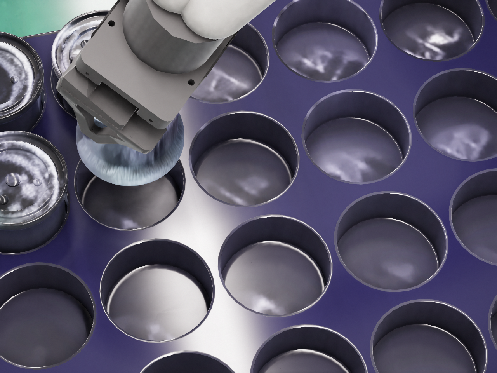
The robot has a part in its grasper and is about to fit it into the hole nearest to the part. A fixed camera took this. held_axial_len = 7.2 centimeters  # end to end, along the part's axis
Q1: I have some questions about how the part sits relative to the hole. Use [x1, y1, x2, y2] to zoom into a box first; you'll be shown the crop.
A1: [30, 60, 250, 280]
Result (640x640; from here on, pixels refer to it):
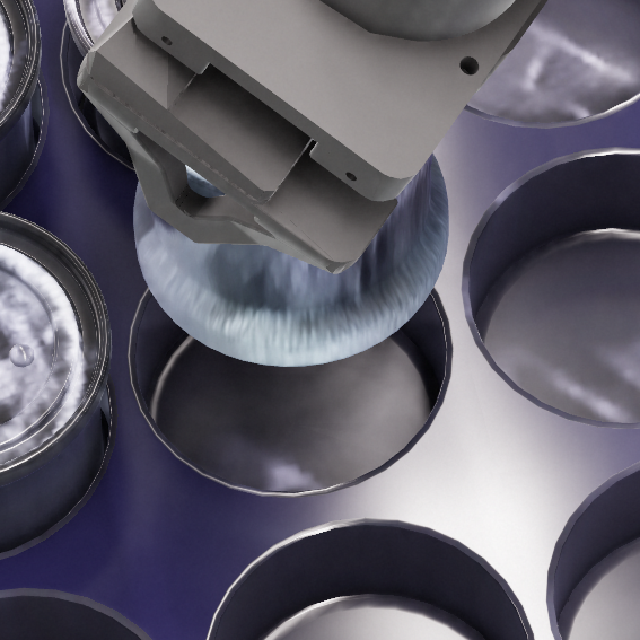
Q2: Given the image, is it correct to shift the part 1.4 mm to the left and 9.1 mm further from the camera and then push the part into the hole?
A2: No. That move goes the wrong way. Move the part 1.4 mm to the left and 9.1 mm nearer to the camera. Then slide it straight in.
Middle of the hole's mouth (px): (291, 352)
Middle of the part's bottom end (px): (292, 234)
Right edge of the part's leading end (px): (448, 227)
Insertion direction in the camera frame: [-0.03, 0.50, 0.87]
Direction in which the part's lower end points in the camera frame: [-0.03, 0.50, 0.86]
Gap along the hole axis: 37.4 mm
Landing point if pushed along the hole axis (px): (296, 318)
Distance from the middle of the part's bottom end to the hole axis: 9.2 mm
